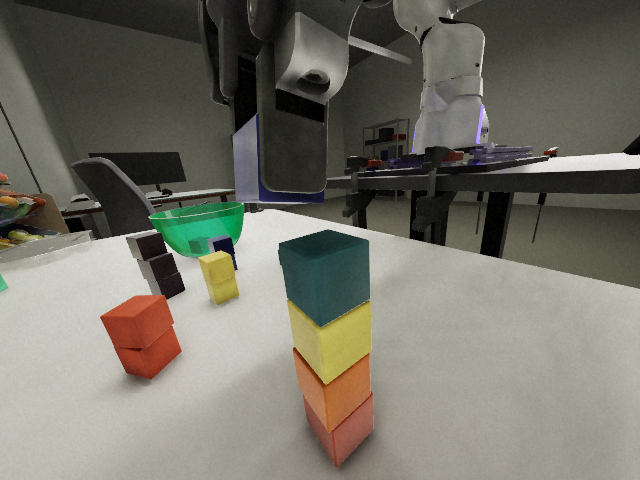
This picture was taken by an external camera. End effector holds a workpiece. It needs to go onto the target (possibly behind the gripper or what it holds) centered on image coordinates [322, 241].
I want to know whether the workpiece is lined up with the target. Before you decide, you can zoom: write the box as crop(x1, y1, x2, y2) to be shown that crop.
crop(150, 80, 390, 320)
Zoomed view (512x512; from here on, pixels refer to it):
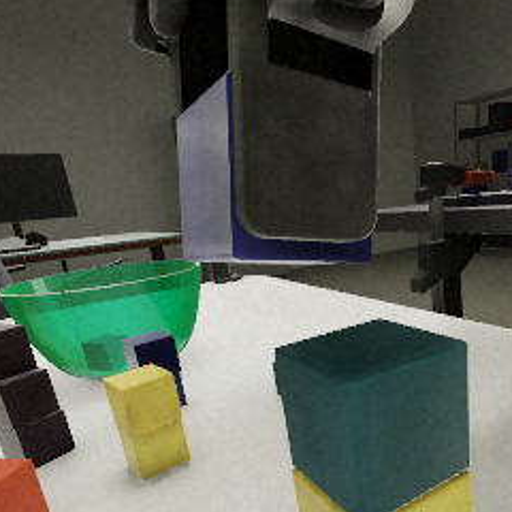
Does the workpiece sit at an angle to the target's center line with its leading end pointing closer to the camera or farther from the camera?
closer
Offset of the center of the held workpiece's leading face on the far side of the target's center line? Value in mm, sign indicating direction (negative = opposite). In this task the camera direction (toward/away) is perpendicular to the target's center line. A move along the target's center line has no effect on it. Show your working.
Leading end at [275, 262], target at [367, 343]
Gap along the axis ≈ 15.1 mm
Pushed straight on, it lands at [286, 341]
Its miss has a component of 12.3 px farther from the camera
Scale that way ≈ 1.63 px/mm
Offset = 12.3 / 1.63 = 7.5 mm
Answer: 7.5
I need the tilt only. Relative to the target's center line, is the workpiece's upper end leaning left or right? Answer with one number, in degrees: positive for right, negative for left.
7
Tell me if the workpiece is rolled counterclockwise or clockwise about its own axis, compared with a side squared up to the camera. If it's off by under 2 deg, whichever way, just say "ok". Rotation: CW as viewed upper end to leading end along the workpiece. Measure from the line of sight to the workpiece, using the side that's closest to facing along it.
counterclockwise
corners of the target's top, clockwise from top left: [270, 346], [380, 316], [471, 340], [346, 385]
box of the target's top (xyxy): [270, 316, 471, 385]
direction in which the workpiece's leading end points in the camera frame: [-0.01, 0.99, 0.15]
